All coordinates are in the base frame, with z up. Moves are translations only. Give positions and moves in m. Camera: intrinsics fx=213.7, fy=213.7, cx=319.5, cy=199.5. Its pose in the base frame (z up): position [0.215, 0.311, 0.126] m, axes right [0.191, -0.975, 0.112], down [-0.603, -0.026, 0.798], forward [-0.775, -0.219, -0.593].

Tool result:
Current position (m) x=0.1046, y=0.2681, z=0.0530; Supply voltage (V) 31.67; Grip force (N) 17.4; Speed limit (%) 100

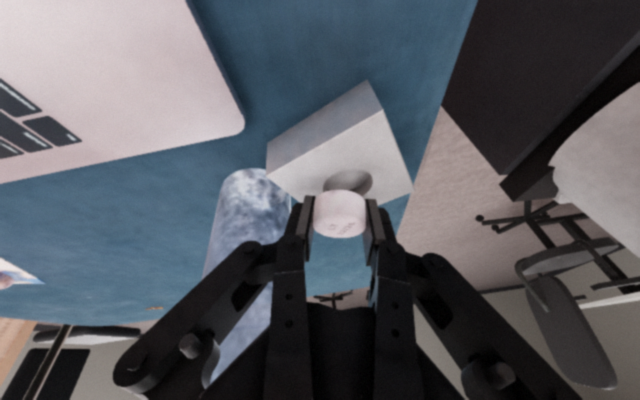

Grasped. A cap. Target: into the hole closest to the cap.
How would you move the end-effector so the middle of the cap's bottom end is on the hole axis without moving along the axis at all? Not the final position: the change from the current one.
x=-0.0013, y=-0.0090, z=0.0000
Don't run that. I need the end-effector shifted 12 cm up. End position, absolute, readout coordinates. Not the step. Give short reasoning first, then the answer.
Now at x=0.1046, y=0.2681, z=0.0530
Move by x=0.0000, y=0.0000, z=0.1200
x: 0.1046 + 0.0000 = 0.1046
y: 0.2681 + 0.0000 = 0.2681
z: 0.0530 + 0.1200 = 0.1730
Answer: x=0.1046, y=0.2681, z=0.1730
